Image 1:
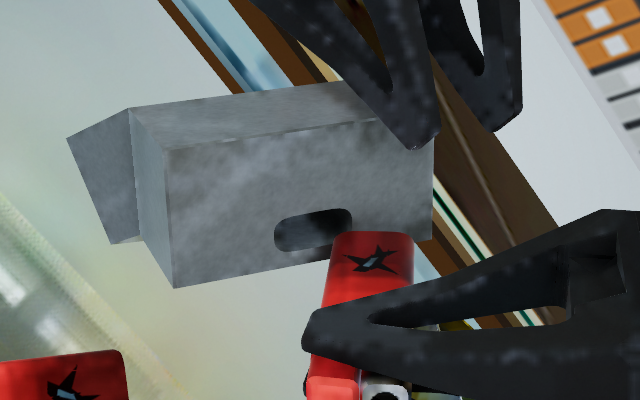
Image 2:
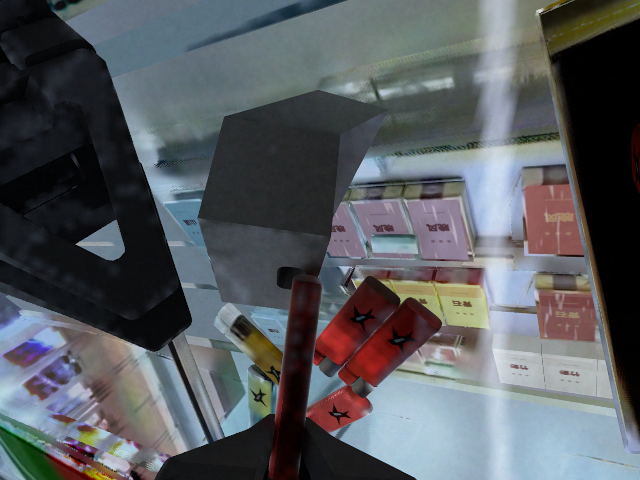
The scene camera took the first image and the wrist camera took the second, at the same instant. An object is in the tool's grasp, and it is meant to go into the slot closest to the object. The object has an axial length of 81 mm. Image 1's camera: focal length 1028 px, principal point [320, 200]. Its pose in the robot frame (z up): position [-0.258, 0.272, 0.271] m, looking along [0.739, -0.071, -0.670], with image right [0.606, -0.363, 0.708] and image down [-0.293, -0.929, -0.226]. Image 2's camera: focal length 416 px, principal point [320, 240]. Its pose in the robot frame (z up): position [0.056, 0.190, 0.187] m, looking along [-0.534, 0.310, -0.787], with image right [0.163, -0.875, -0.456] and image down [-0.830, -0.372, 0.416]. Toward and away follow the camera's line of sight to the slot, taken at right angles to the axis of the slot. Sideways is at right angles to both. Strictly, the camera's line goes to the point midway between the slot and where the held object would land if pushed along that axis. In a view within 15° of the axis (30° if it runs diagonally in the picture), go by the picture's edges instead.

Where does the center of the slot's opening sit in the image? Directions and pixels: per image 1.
[313, 230]
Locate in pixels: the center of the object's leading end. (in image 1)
[373, 244]
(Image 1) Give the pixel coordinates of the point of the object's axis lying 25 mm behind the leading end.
[369, 284]
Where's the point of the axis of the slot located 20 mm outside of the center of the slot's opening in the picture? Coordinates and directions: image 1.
[341, 257]
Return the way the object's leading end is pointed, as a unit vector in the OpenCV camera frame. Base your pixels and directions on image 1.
[0.09, -0.38, 0.92]
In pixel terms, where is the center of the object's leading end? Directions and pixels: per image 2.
[307, 277]
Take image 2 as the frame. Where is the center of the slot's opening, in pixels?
[290, 279]
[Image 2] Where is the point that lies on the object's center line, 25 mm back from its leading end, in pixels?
[298, 348]
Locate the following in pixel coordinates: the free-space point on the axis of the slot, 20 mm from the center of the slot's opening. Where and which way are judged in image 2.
[283, 329]
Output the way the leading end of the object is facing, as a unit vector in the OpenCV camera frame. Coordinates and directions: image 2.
[0.13, -0.99, -0.01]
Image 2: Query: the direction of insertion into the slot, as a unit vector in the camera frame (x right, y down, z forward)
[0.09, -0.89, 0.45]
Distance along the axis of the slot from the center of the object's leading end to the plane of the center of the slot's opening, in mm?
5.1 mm
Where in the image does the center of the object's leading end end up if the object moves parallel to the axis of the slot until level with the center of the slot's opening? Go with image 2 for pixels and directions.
[309, 264]
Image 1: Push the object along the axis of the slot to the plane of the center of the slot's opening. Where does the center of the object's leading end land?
[366, 238]
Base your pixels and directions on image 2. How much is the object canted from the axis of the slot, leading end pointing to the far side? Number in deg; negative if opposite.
-27
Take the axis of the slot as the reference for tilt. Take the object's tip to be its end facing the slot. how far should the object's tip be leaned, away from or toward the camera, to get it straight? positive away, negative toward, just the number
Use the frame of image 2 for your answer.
+27°
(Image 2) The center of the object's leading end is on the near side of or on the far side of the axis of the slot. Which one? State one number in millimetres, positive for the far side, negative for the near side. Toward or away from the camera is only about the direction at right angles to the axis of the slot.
-16.4
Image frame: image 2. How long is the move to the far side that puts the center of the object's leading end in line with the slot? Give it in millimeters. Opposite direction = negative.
16.4
